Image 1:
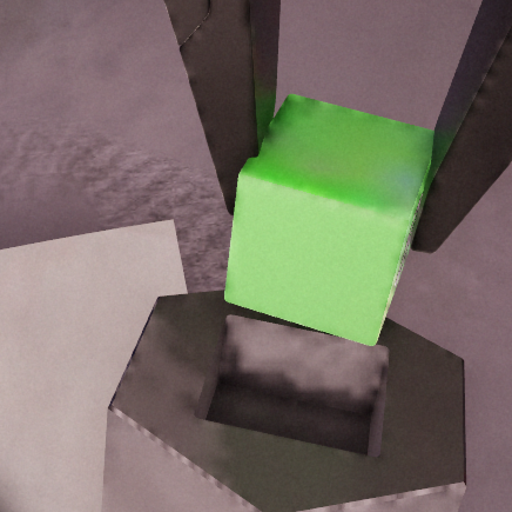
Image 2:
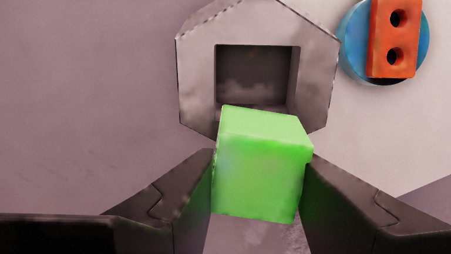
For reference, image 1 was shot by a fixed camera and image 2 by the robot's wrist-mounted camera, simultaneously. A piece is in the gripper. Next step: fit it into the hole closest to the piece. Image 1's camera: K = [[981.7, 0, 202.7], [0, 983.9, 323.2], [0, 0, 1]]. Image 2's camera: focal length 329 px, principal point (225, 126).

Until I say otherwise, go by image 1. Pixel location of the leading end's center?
(318, 278)
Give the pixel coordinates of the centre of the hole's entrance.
(297, 380)
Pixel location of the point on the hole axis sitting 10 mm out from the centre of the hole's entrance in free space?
(307, 332)
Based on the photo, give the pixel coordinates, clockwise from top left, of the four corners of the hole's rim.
(227, 313), (390, 347), (380, 458), (192, 417)
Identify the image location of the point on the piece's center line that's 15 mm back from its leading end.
(332, 211)
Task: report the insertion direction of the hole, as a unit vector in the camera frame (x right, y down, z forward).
[-0.10, 0.81, 0.58]
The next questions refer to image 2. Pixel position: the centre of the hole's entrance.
(255, 85)
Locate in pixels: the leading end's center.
(253, 143)
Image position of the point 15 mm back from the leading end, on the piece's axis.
(255, 162)
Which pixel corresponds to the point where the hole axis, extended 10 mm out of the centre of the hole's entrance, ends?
(256, 97)
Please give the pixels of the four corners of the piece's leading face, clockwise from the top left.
(222, 103), (297, 115), (280, 181), (211, 170)
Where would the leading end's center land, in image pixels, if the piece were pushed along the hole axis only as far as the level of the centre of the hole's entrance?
(252, 132)
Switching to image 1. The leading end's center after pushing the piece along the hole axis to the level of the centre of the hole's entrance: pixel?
(310, 315)
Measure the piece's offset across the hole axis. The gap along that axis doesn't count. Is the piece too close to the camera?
No.
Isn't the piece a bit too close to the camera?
No
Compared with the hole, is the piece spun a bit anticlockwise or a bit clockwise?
clockwise
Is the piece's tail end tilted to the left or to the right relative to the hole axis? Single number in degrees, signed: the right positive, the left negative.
0.0
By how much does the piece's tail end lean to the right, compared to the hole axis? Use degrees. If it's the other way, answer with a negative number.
0.0
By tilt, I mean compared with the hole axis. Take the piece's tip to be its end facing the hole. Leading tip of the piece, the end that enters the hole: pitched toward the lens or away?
Away
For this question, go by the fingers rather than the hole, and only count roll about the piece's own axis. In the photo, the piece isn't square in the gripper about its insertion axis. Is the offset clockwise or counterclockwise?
Clockwise
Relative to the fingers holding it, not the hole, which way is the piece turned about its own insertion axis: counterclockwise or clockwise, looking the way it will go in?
Clockwise
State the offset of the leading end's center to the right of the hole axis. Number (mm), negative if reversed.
0
